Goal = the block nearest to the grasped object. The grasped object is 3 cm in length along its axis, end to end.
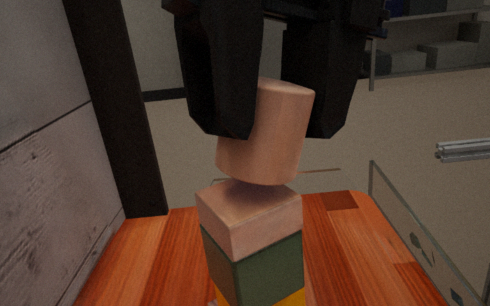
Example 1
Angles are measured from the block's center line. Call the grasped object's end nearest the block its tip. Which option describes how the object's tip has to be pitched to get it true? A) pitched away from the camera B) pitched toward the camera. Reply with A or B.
A

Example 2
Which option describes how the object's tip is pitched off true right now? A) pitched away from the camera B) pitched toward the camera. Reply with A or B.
B

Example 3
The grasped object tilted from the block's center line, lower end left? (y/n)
yes

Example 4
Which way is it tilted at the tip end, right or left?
left

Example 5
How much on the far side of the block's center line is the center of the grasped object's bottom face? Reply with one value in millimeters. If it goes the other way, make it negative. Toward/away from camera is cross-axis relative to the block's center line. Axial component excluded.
-0.4

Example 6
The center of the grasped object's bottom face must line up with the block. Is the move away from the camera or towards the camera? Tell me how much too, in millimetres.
away, 0.4 mm

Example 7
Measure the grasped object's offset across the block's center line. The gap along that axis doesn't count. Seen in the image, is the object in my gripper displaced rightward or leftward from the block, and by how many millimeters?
Rightward, 4.4 mm

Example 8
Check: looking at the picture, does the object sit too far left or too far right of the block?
Too far right

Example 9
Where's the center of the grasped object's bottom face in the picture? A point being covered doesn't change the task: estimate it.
(254, 167)

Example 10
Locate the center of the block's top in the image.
(245, 192)

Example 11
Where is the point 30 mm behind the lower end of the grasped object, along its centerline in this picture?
(271, 83)

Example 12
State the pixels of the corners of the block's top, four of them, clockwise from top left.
(192, 190), (258, 167), (303, 195), (228, 227)

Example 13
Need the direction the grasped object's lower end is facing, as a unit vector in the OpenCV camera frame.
[-0.17, 0.93, 0.33]

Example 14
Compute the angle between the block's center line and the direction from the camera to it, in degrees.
60 degrees

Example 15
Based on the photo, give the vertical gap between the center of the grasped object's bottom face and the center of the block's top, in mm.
10.0 mm

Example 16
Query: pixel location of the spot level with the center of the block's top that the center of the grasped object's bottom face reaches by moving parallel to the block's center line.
(257, 192)

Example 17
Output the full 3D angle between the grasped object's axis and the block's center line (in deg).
16 degrees
